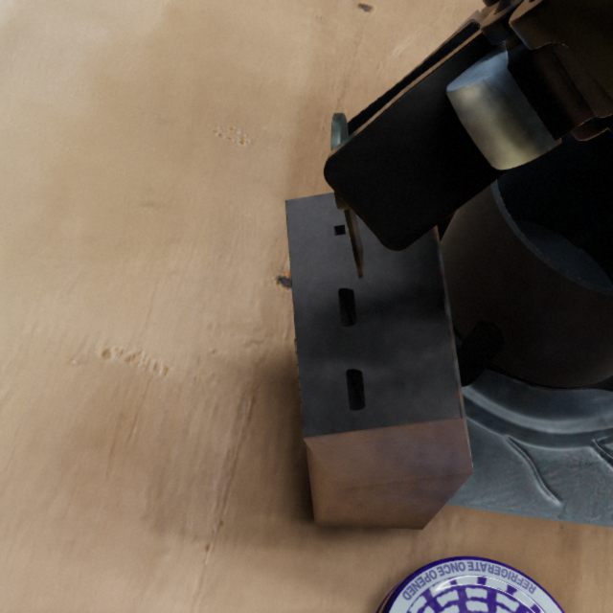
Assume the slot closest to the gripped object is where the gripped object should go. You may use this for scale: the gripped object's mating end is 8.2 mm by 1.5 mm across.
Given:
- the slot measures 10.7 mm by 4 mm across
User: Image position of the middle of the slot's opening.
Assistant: (347, 306)
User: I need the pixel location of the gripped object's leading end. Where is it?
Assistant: (361, 264)
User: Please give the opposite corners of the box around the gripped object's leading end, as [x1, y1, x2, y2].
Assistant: [358, 249, 363, 279]
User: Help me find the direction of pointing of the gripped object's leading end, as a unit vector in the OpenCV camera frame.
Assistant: [0.13, 0.40, 0.91]
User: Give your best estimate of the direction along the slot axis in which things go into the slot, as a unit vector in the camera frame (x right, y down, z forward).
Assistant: [0.20, 0.39, 0.90]
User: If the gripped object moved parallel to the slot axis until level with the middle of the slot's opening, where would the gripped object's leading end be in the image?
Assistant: (373, 298)
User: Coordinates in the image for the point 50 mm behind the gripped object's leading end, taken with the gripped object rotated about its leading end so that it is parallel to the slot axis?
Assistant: (321, 150)
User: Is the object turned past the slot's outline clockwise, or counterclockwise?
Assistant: clockwise
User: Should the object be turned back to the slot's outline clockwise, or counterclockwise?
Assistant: counterclockwise
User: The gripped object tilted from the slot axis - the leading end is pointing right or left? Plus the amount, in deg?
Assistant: left, 4°
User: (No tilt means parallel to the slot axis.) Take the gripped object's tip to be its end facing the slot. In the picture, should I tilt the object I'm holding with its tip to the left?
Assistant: No
